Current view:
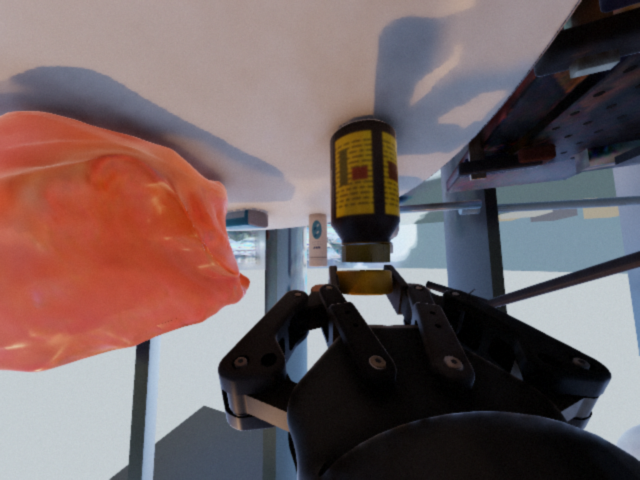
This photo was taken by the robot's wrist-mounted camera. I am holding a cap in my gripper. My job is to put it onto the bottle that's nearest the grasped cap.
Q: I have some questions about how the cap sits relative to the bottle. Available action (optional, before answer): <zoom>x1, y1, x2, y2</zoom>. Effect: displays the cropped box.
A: <zoom>320, 220, 420, 320</zoom>
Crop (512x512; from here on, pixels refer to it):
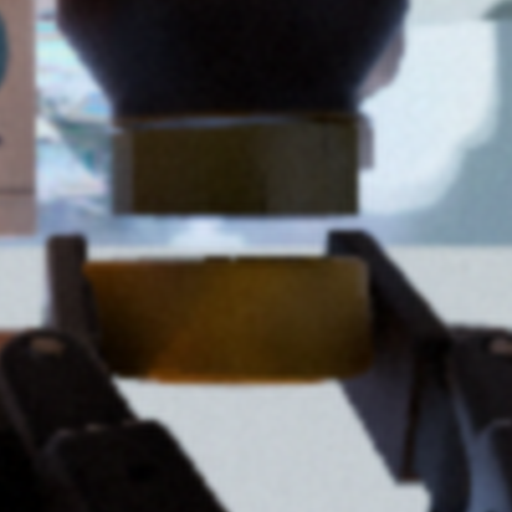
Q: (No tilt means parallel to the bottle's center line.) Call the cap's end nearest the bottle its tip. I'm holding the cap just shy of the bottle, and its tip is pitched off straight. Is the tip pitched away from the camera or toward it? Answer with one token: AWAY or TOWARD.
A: AWAY
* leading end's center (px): (218, 256)
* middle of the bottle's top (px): (233, 216)
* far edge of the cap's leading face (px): (219, 255)
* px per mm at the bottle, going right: 6.9
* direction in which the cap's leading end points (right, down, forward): [0.00, -0.99, 0.14]
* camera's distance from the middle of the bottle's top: 15.7 cm
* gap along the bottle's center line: 6.0 mm
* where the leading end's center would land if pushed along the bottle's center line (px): (217, 216)
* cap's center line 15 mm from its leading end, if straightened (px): (221, 359)
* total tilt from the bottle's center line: 3.0 deg
